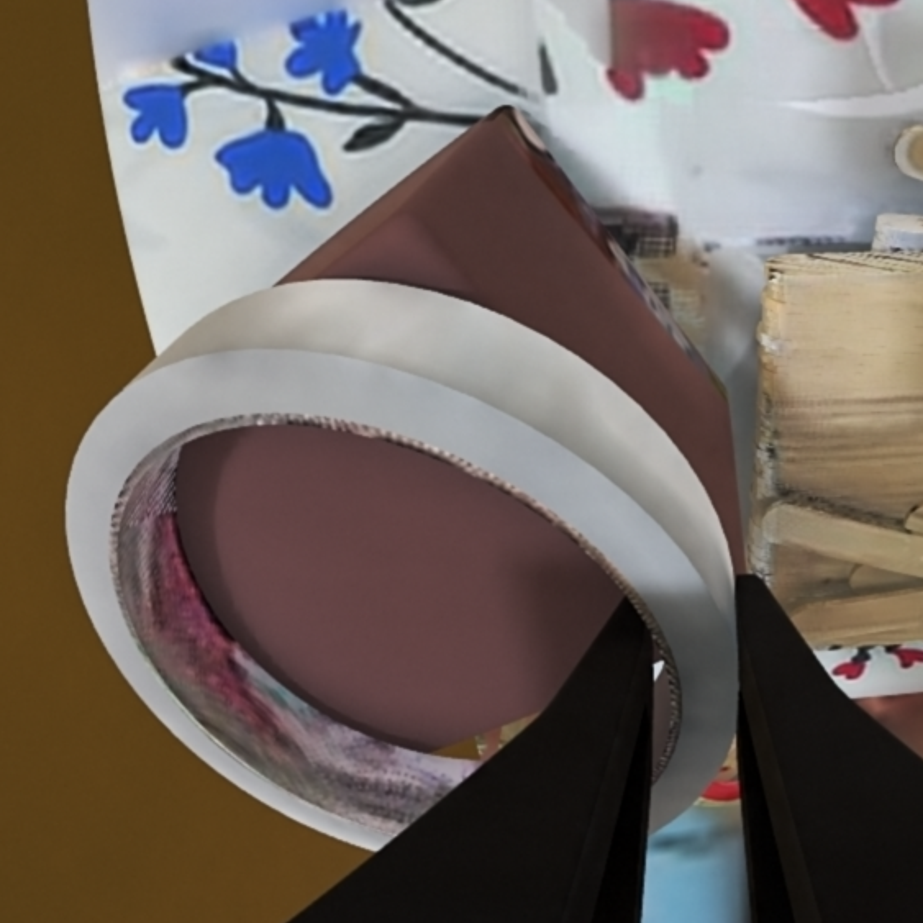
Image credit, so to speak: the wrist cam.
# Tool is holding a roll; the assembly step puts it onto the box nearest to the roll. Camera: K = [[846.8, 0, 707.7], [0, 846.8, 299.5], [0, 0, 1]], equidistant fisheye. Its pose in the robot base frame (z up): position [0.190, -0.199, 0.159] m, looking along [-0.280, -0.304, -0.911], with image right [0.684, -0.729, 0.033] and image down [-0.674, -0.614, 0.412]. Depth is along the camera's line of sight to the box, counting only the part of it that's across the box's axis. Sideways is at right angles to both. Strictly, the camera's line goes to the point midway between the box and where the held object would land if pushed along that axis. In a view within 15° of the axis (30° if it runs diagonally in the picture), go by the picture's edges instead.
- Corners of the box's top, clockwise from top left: (73, 498), (399, 216), (754, 624), (386, 772)

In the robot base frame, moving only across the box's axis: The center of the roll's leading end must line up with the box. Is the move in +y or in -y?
+y

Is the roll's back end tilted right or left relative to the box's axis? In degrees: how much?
1° left
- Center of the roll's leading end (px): (409, 596)

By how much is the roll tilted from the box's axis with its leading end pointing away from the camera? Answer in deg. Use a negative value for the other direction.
0
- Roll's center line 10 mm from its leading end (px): (391, 645)
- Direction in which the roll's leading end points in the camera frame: [-0.02, -0.40, 0.91]

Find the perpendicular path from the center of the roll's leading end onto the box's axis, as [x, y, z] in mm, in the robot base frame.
[-1.8, 4.9, 0.0]

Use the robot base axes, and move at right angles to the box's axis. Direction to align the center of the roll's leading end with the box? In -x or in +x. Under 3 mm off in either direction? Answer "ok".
ok
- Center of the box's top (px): (380, 573)
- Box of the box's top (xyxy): [73, 216, 754, 772]
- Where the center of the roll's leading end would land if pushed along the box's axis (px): (413, 585)
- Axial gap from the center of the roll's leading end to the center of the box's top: 2.5 mm
